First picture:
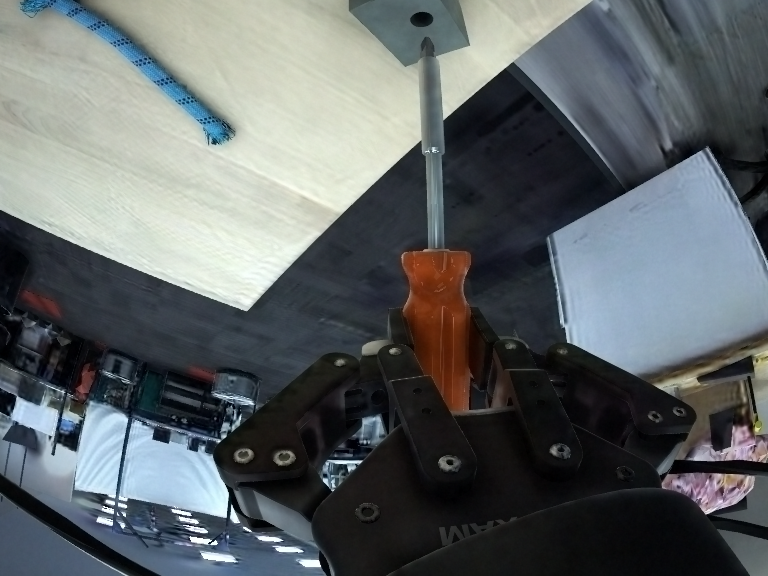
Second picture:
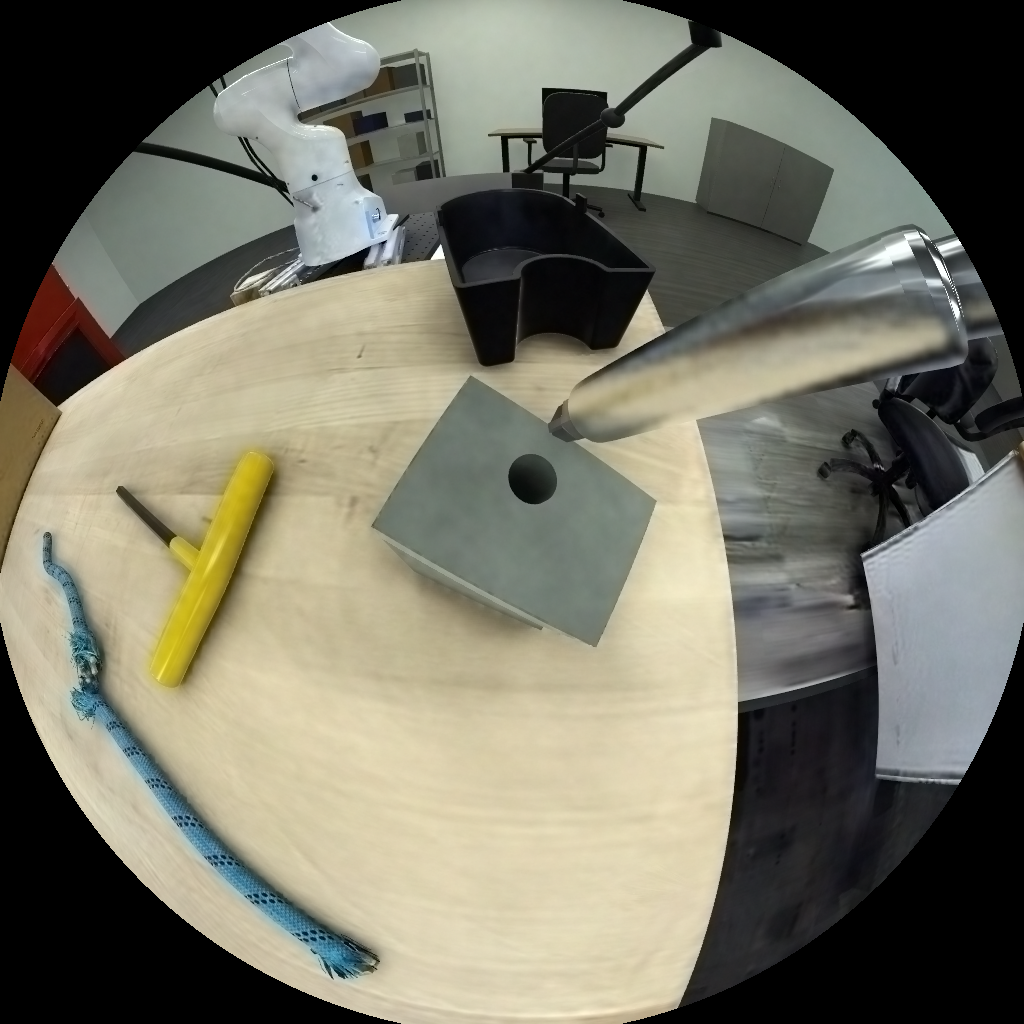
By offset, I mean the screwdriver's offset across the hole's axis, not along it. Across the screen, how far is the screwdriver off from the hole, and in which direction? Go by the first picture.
1.0 mm to the right
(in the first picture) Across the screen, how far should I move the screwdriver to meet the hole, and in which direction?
1.0 mm to the left
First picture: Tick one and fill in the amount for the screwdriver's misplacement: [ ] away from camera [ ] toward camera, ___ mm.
Toward camera, 5.5 mm
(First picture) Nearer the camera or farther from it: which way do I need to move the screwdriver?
Farther from it.
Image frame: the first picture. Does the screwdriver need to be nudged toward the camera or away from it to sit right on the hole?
Away from it
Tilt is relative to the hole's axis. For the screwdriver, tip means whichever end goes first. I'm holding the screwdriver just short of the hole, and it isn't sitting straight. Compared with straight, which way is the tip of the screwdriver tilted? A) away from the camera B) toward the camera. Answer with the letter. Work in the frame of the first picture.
B
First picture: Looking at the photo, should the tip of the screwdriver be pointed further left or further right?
It should be pointed further left.
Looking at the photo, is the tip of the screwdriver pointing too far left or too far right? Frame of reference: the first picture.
It's pointing too far right.
